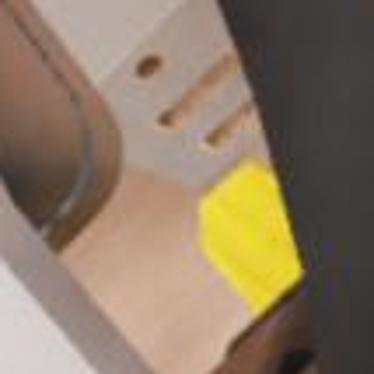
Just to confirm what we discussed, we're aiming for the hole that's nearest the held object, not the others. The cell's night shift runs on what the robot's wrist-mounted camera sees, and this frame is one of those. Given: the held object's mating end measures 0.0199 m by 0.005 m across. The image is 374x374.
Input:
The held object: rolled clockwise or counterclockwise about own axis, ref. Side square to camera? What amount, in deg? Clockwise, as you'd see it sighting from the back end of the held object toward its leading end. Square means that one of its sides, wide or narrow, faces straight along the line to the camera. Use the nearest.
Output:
12° counterclockwise
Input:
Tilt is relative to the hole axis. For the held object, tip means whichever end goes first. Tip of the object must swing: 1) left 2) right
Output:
2
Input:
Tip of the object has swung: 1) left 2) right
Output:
1
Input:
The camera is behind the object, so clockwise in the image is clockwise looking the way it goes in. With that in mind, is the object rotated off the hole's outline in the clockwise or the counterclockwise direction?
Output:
It's rotated off in the clockwise direction.
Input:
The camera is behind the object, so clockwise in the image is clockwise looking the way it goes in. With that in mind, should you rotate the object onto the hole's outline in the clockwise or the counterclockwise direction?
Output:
Rotate it in the counterclockwise direction.
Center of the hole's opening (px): (199, 90)
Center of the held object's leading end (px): (226, 183)
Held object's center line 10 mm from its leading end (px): (253, 223)
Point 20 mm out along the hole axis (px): (242, 167)
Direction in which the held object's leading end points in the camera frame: [-0.48, -0.67, 0.57]
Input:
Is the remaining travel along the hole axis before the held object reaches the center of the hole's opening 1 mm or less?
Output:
No
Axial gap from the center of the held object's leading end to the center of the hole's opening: 21.2 mm
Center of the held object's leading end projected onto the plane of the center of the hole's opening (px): (182, 100)
